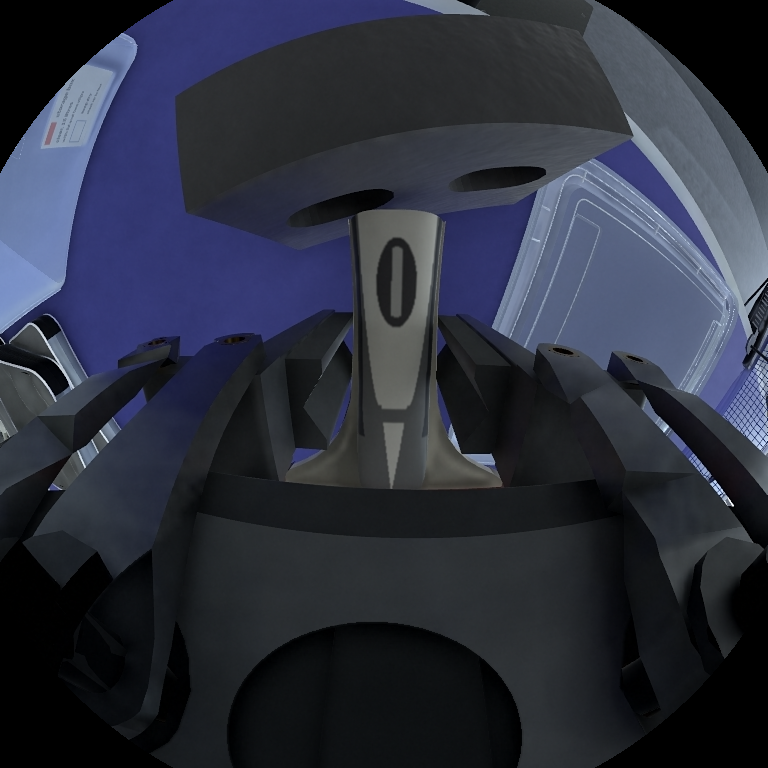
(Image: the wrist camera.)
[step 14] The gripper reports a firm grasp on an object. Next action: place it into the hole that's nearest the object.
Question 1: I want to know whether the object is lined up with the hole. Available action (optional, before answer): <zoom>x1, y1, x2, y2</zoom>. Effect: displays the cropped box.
<zoom>190, 100, 590, 500</zoom>
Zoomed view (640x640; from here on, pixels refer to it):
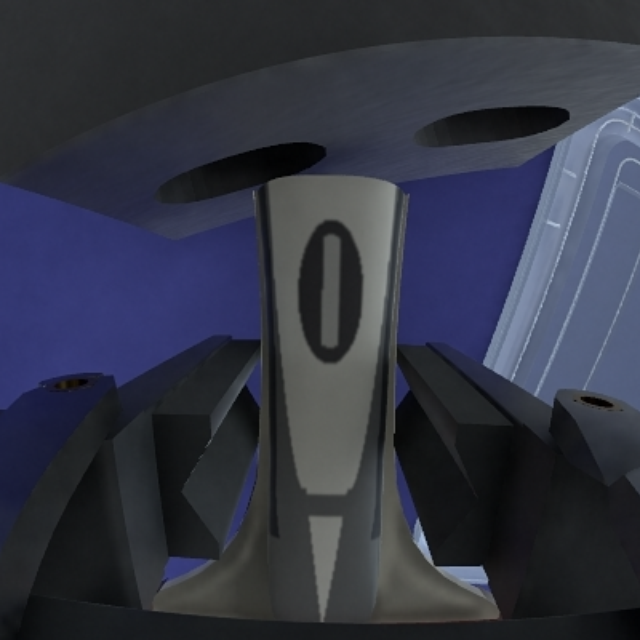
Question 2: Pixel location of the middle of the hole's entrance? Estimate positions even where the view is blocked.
(240, 174)
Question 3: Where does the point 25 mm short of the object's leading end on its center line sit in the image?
(329, 297)
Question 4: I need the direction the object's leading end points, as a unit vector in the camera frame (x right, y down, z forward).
[0.02, -0.99, -0.15]
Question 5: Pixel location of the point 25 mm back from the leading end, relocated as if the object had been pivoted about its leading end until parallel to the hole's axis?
(357, 296)
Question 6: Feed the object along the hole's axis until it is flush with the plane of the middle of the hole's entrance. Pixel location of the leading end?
(321, 160)
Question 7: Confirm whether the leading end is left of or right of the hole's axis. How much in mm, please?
18 mm right
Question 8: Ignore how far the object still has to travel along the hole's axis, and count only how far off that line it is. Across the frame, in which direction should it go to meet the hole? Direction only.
left
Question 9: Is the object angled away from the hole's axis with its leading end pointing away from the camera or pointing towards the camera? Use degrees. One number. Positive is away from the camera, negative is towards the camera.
10
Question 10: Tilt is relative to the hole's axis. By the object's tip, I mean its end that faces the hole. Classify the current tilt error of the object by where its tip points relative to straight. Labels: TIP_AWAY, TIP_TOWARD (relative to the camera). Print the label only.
TIP_AWAY
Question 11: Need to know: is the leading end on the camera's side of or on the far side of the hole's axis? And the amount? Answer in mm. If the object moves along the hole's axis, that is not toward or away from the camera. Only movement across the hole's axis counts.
5 mm to the far side
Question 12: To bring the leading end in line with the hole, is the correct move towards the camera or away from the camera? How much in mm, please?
5 mm towards
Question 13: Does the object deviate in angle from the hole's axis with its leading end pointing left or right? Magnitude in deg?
15° right
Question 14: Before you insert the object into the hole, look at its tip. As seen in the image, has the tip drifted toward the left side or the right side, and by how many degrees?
The right side, 15 degrees
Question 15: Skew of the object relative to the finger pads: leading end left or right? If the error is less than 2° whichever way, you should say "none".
none
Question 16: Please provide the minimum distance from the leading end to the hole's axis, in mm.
19
